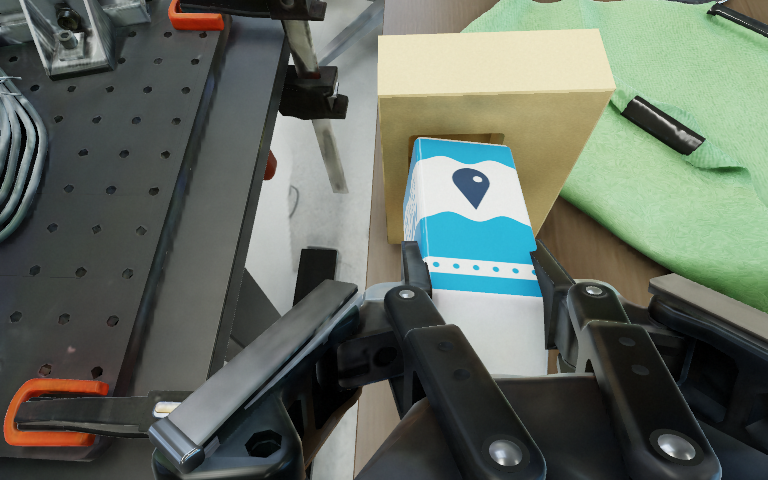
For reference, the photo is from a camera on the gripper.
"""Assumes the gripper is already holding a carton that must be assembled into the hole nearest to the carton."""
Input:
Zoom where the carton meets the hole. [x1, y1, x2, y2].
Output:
[220, 90, 580, 450]
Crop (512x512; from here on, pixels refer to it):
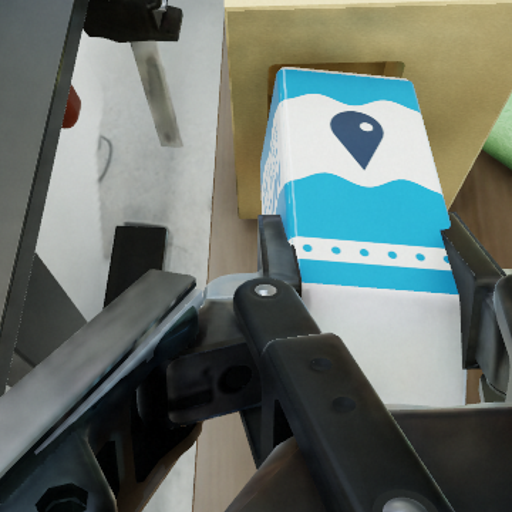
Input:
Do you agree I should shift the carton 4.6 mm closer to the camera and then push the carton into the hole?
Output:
No. That move goes the wrong way. Tilt the carton's rear end 15° farther from the camera, pivoting on its leading end. Roll it 8° counterclockwise, as seen from its rear end. Shift the carton 4.6 mm farther from the camera. Then slide it straight in.
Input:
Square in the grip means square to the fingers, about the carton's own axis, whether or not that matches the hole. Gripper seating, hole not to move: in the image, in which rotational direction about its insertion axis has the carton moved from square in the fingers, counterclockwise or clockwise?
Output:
Clockwise
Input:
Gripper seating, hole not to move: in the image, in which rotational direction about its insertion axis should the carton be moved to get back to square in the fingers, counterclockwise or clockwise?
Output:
Counterclockwise
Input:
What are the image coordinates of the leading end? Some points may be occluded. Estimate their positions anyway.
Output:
(331, 121)
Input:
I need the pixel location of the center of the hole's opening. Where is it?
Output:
(331, 104)
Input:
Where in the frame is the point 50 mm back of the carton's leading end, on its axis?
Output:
(348, 250)
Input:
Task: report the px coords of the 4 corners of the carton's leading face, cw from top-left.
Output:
(278, 63), (411, 75), (376, 171), (260, 162)
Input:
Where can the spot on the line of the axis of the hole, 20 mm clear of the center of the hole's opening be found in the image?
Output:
(335, 158)
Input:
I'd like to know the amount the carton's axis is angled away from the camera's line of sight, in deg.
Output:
41°
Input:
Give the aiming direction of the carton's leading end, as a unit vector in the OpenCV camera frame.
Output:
[0.01, -0.75, 0.67]
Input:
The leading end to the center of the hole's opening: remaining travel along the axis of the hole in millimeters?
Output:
9.8 mm
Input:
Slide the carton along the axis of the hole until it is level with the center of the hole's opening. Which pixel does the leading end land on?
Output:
(329, 95)
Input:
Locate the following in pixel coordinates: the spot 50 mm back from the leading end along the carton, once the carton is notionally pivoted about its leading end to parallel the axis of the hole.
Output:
(343, 275)
